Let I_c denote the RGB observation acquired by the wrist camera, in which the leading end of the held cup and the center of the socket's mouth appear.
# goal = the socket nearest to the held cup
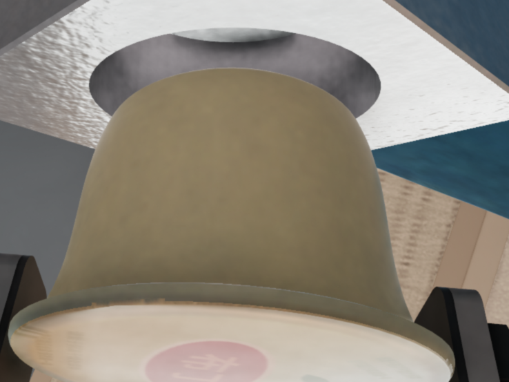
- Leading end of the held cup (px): (232, 141)
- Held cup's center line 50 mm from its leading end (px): (221, 373)
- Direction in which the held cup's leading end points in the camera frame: [0.09, -0.87, 0.48]
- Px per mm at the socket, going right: 4.5
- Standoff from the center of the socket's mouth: 10.1 mm
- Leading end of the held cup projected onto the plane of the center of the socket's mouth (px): (233, 98)
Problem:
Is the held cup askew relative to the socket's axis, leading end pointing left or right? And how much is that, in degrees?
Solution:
Right, 1.0 degrees
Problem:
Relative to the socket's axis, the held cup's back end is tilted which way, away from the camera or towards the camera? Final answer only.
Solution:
Towards
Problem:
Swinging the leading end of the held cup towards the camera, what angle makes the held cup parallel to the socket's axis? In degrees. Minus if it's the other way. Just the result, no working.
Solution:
13.9
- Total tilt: 13.9 degrees
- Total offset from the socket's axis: 0.5 mm
